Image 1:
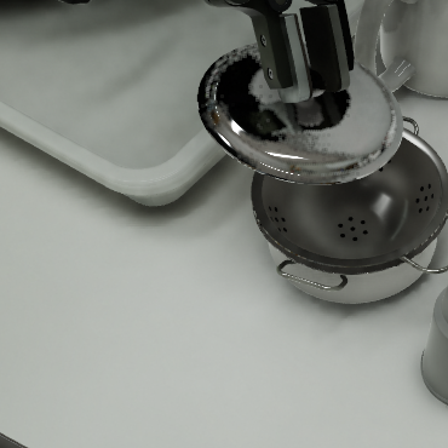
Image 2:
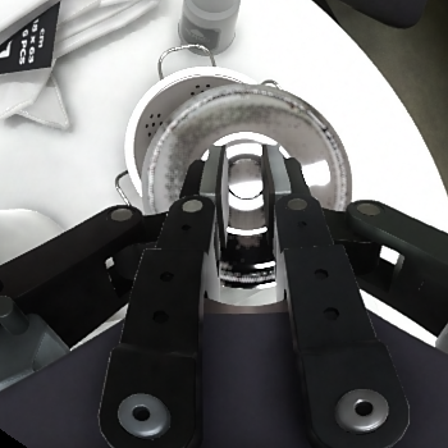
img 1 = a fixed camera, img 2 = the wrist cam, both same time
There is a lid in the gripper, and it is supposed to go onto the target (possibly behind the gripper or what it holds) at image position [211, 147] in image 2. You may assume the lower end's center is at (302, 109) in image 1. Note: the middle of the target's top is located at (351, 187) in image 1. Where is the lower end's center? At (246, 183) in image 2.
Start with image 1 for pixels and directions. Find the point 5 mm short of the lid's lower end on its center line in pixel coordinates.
(304, 101)

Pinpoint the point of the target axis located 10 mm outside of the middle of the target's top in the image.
(351, 173)

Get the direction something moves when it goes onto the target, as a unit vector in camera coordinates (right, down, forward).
[-0.04, 0.57, 0.82]

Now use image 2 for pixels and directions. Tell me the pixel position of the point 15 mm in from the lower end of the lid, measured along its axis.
(246, 180)

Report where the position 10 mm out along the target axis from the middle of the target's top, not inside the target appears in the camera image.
(212, 145)

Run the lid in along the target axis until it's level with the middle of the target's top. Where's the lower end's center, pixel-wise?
(232, 184)

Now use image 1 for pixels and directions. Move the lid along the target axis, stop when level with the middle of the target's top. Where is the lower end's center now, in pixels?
(307, 170)

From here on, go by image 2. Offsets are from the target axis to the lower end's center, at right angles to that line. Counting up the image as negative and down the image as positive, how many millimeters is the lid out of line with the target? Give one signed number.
+21.0 mm

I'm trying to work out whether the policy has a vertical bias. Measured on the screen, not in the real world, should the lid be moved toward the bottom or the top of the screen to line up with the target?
Top

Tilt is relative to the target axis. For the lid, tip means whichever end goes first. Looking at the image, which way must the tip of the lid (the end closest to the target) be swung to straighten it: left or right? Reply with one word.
left

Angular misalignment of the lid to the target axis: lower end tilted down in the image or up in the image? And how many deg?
down, 3.9 degrees

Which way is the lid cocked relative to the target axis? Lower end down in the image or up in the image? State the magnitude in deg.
down, 3.9 degrees

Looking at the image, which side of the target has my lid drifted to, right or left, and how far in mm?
Right, 13.2 mm

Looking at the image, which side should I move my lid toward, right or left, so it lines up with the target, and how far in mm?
Left, 13.2 mm

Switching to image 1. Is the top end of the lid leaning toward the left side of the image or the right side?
Right side

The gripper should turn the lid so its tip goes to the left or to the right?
So the tip goes to the right.

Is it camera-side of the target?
No.

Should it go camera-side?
Yes.
